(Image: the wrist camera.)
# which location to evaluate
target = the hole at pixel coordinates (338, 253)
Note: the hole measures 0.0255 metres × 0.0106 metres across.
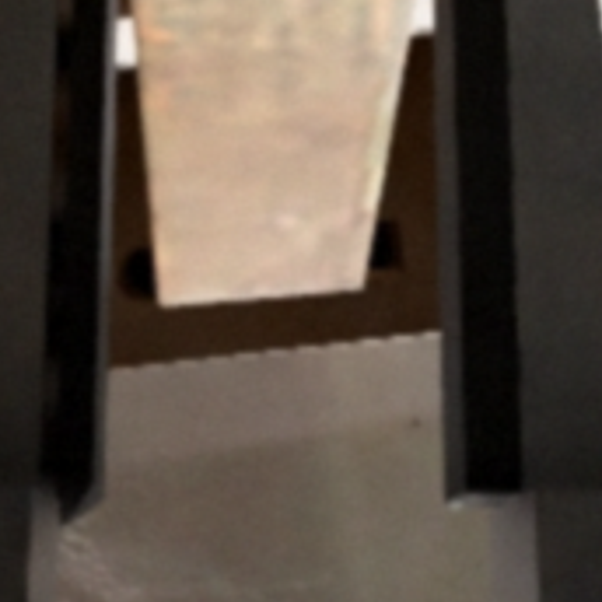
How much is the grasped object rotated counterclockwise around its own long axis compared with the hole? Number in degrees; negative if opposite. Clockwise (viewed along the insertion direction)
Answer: -1
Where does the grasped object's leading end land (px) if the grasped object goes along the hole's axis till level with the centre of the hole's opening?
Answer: (251, 232)
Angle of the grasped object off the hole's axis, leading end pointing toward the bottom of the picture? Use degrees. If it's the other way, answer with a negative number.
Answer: 19
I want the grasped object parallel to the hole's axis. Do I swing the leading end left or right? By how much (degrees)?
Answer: 1° right
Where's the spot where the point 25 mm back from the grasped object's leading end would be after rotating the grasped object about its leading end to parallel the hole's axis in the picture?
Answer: (260, 281)
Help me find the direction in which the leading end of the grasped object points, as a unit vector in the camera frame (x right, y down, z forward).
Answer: [0.00, 0.48, 0.88]
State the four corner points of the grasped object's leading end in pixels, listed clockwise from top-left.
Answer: (154, 253), (357, 236), (363, 290), (158, 308)
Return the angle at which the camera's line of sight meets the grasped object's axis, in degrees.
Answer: 17
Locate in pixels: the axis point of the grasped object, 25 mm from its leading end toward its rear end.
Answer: (262, 189)
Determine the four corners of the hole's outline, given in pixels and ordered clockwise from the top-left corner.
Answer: (270, 233), (398, 219), (405, 273), (277, 288)
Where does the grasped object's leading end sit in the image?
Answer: (258, 272)
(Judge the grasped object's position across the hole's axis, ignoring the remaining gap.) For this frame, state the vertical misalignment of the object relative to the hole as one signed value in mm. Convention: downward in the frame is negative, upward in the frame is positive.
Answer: +4.0 mm
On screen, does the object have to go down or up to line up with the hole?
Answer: Down
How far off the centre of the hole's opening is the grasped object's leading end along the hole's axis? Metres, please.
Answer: Unclear when looking along the axis: probably 0.2170 to 0.2640 m. A side view would settle it.
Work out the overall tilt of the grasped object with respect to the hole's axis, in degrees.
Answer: 19
